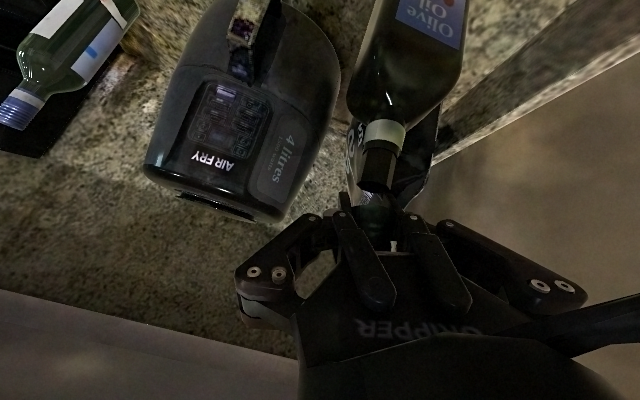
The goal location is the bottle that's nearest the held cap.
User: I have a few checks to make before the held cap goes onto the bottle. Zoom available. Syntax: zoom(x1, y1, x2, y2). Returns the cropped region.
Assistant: zoom(310, 150, 410, 250)
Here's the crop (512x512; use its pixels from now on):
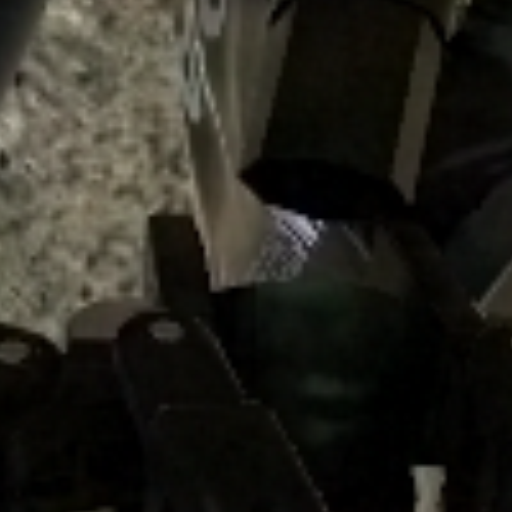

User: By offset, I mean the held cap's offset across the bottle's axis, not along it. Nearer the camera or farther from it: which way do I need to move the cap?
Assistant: Nearer the camera.

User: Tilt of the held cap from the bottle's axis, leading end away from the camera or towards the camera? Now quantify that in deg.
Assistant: 0 degrees

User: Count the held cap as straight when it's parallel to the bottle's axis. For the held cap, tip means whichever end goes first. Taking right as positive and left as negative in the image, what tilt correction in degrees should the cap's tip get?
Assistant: 13°

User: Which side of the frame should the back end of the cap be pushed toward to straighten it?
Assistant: Left
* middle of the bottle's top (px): [321, 191]
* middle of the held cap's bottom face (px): [295, 311]
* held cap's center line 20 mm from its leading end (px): [298, 448]
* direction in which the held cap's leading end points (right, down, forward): [0.05, -0.95, 0.32]
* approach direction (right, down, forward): [0.27, -0.92, 0.27]
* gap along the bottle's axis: 18.1 mm
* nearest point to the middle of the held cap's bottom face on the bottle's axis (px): [295, 305]
